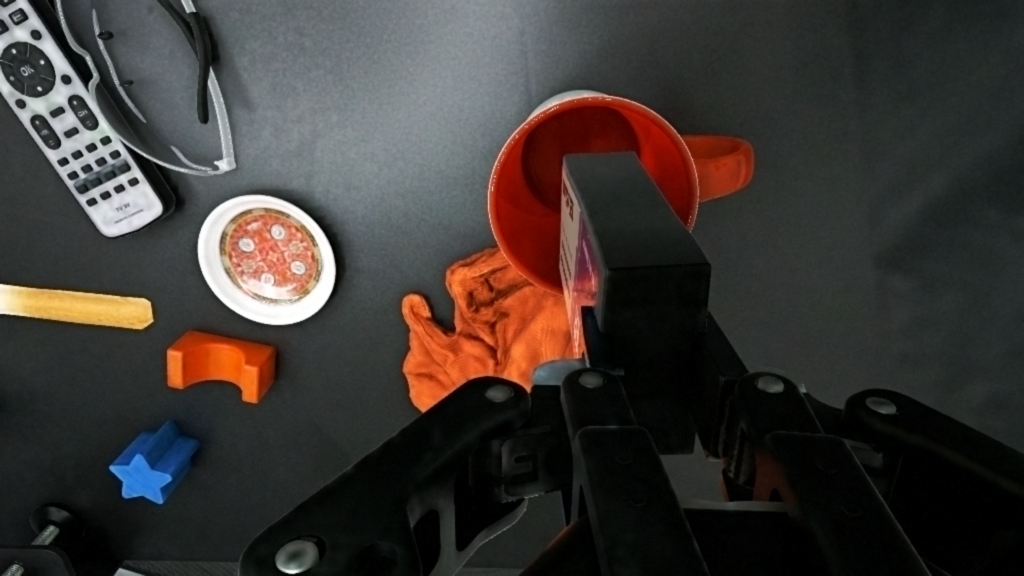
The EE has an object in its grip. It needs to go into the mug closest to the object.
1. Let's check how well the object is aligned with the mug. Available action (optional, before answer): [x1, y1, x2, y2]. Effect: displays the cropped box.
[360, 0, 830, 470]
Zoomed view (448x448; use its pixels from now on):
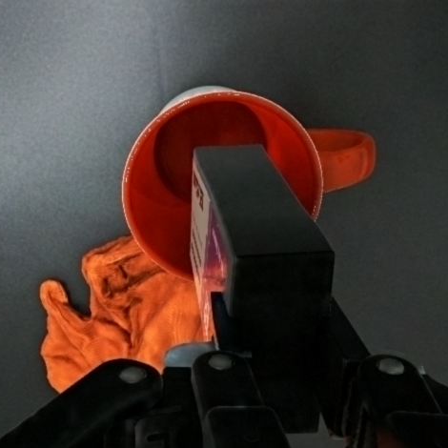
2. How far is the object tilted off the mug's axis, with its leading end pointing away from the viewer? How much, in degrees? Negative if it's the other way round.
-1
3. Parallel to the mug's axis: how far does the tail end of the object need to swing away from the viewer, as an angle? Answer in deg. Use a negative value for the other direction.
-1
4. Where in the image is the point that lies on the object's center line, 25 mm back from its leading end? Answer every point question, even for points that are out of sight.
(230, 220)
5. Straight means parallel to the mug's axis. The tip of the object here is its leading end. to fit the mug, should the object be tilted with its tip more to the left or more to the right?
right
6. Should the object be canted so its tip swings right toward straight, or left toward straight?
Right
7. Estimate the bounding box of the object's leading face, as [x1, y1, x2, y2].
[188, 143, 261, 259]
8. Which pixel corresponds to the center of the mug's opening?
(221, 195)
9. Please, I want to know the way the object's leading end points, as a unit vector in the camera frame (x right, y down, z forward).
[0.01, -0.40, 0.92]
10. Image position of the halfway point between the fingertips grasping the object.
(267, 325)
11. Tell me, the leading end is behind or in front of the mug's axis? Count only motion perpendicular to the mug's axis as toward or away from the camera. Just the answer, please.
behind
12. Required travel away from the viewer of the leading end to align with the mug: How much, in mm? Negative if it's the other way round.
-3.7
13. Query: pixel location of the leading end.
(223, 203)
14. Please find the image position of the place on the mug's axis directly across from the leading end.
(221, 195)
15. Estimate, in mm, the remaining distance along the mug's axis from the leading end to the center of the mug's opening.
0.6 mm
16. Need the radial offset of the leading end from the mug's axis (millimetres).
3.7 mm
